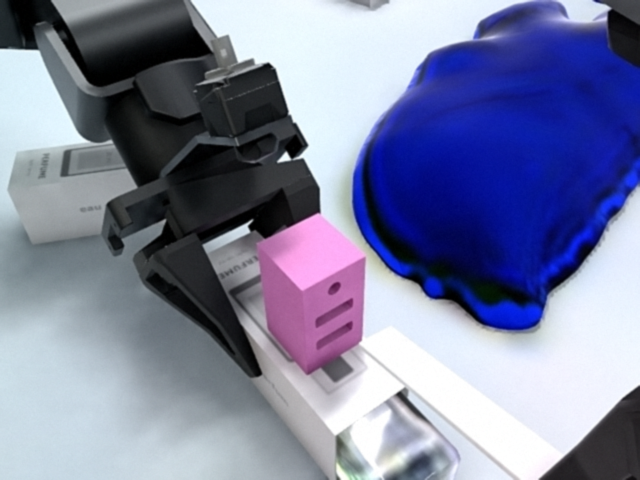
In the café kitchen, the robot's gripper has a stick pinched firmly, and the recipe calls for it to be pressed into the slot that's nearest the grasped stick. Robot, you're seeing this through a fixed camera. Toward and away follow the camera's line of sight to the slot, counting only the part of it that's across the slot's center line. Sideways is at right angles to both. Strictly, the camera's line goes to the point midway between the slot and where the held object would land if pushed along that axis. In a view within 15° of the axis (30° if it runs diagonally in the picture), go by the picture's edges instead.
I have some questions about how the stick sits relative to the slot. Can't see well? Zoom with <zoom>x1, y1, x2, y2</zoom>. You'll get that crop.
<zoom>240, 210, 510, 480</zoom>
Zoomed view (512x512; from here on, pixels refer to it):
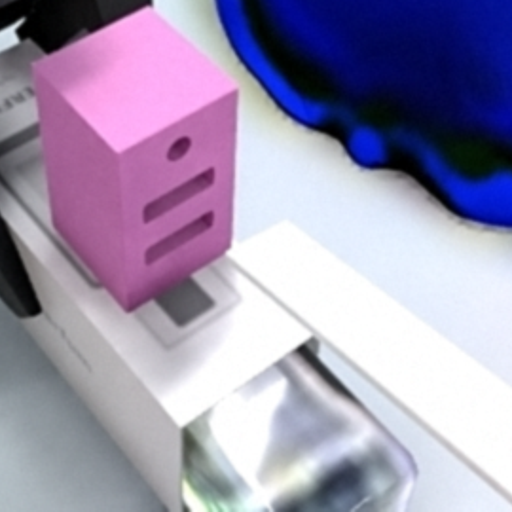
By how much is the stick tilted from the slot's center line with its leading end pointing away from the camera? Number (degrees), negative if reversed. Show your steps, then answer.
If it were straight, the stick would be seen about 63° from end-on
It's seen about 46° from end-on
Its tail end leans 63 - 46 = 17° nearer to the camera, so its leading end points further from the camera
Answer: 17
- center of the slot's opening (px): [179, 195]
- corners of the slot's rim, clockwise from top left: [142, 206], [214, 165], [214, 184], [143, 225]
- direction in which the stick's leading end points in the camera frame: [-0.50, -0.33, 0.80]
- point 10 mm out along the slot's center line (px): [207, 224]
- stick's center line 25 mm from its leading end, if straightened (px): [338, 322]
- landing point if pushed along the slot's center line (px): [198, 182]
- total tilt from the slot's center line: 18 degrees
